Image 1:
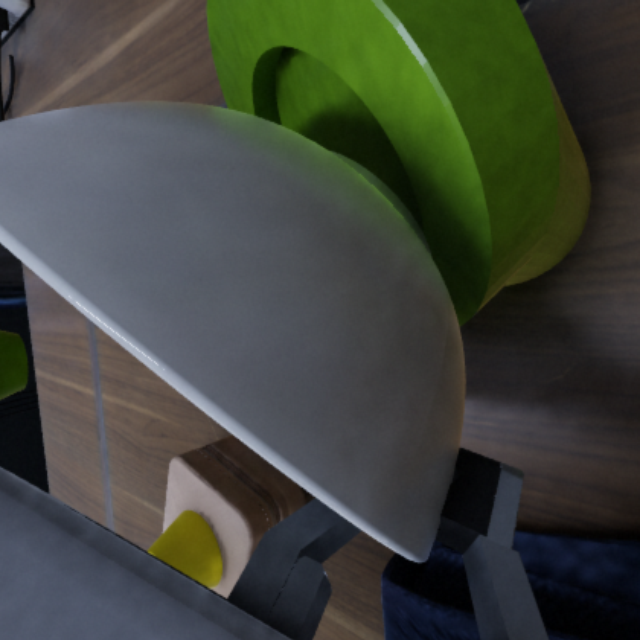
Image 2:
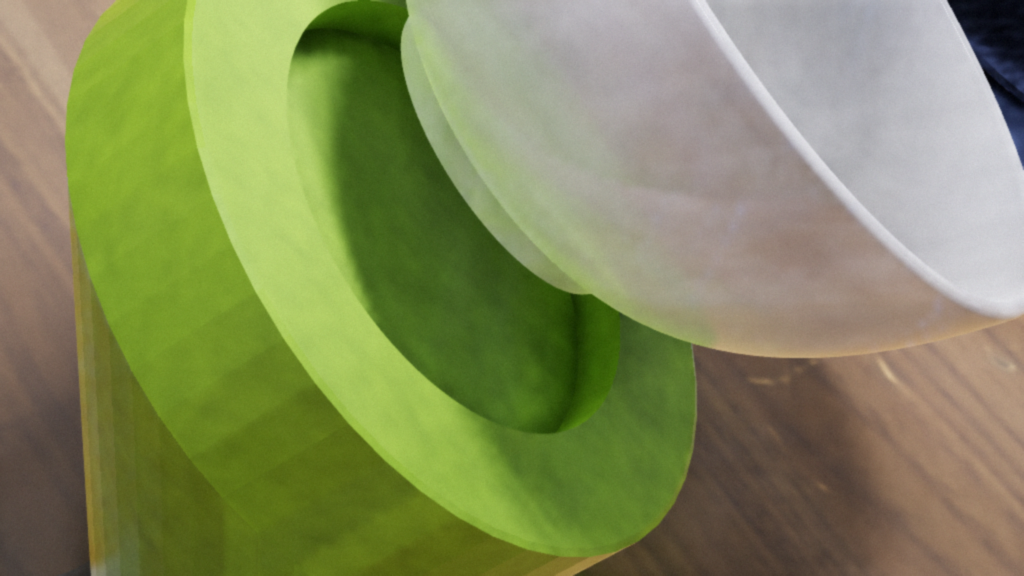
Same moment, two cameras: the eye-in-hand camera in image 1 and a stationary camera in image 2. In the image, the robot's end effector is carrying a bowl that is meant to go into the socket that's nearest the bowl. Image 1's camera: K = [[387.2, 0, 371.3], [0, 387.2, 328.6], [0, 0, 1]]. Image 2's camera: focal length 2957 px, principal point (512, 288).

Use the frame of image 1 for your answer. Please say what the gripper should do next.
Swing the bowl's back end 8 degrees up in the image and 3 degrees away from the camera, pivoting on its leading end. Move the bowl 15.8 mm up in the image and 7.9 mm away from the camera. Then slide it straight in.
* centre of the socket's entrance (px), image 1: (333, 188)
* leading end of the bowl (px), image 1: (359, 230)
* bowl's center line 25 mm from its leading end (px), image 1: (309, 283)
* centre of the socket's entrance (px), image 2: (461, 212)
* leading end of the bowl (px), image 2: (507, 150)
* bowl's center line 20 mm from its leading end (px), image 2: (597, 91)
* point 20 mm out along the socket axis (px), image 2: (547, 158)
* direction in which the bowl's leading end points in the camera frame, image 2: [-0.78, 0.50, 0.38]
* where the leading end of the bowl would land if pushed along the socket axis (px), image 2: (488, 162)
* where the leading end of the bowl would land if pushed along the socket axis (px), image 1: (369, 222)
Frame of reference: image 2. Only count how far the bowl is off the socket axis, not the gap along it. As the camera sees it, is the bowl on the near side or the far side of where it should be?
the far side
